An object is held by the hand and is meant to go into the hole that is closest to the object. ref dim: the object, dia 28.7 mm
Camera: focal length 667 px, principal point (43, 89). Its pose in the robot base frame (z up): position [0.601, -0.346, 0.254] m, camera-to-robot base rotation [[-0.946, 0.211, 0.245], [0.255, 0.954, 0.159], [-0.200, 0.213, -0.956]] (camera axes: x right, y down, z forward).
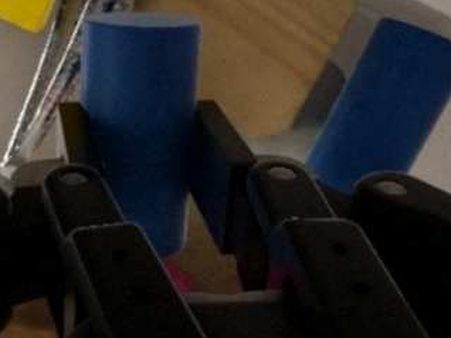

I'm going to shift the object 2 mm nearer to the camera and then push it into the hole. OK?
Yes. It's already straight, so go ahead.
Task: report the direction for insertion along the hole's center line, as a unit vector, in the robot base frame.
[0.29, 0.96, 0.00]
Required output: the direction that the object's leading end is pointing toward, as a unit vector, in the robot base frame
[0.28, 0.96, -0.01]
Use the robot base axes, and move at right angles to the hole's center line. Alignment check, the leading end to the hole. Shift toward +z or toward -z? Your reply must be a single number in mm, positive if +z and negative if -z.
2
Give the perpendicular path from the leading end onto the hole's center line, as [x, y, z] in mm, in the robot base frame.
[0.0, 0.0, 2.0]
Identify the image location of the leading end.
(129, 237)
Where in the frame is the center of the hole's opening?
(126, 282)
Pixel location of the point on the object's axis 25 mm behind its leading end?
(134, 147)
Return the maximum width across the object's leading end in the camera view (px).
110
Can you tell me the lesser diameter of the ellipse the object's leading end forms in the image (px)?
49
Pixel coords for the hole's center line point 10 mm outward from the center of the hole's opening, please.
(128, 247)
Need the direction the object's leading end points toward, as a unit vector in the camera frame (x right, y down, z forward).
[-0.02, 0.97, 0.24]
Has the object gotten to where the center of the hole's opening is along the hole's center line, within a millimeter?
no
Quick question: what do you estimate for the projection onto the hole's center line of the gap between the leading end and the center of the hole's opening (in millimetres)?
12
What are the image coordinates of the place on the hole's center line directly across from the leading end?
(129, 240)
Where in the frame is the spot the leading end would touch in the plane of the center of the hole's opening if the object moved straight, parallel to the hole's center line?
(127, 278)
